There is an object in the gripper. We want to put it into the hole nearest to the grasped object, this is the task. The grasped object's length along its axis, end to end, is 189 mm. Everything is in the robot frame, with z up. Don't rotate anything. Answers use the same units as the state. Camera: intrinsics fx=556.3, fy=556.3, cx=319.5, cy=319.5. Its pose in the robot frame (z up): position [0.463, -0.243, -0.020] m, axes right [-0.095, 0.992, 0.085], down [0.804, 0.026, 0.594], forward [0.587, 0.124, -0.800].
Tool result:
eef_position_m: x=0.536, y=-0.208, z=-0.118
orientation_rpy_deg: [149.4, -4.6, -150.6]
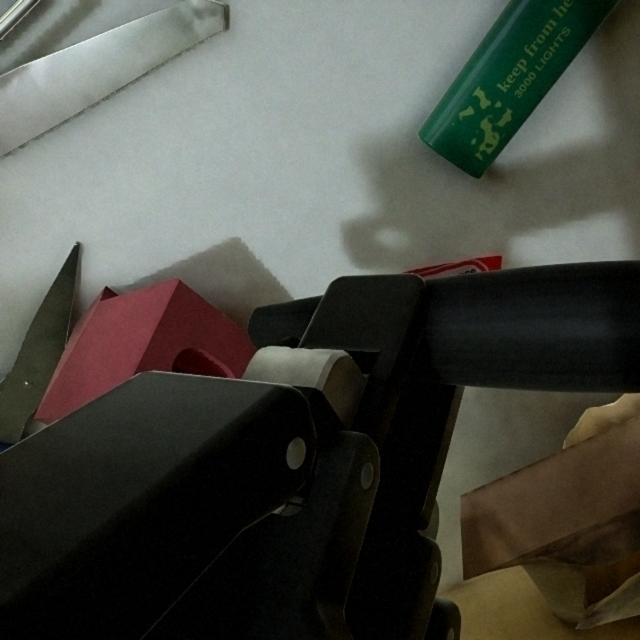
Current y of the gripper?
-0.208
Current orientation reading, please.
[149.4, -4.6, -150.6]
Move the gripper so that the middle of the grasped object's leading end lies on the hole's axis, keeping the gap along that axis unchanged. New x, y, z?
x=0.544, y=-0.205, z=-0.112
